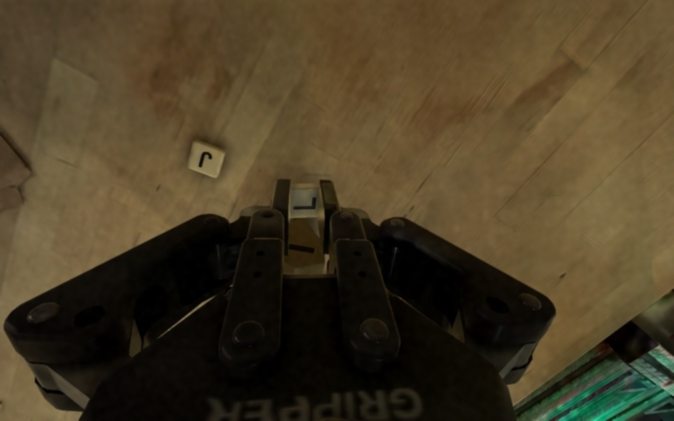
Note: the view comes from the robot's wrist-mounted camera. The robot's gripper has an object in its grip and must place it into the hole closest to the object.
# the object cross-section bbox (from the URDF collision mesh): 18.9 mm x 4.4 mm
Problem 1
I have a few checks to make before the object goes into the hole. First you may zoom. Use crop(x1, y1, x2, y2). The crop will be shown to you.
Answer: crop(230, 160, 350, 280)
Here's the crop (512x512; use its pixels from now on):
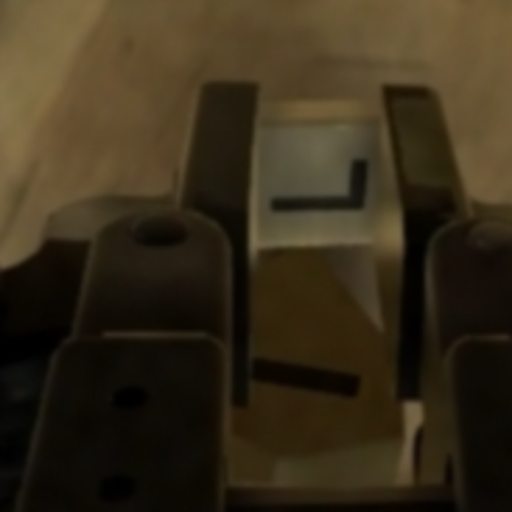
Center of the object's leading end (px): (317, 237)
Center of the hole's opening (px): (288, 374)
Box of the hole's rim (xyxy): [211, 350, 361, 399]
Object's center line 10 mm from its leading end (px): (319, 172)
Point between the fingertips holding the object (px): (321, 157)
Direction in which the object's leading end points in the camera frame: [-0.09, 0.80, 0.59]
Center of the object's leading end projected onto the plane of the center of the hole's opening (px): (284, 394)
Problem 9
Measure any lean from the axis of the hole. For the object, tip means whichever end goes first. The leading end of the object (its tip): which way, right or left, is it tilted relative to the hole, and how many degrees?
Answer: Right, 8°
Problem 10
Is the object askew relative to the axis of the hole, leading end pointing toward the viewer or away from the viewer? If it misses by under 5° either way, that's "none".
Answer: Away
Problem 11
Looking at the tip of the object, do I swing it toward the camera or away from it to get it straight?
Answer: Toward
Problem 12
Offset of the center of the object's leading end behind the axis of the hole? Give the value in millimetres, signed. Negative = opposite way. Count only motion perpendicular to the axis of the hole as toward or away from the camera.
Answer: -5
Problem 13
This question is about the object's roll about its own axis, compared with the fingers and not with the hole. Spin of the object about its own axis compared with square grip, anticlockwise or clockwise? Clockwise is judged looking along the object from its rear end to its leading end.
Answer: Anticlockwise
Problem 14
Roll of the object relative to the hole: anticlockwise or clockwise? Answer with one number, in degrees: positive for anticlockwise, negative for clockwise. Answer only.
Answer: +10
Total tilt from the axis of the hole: 13°
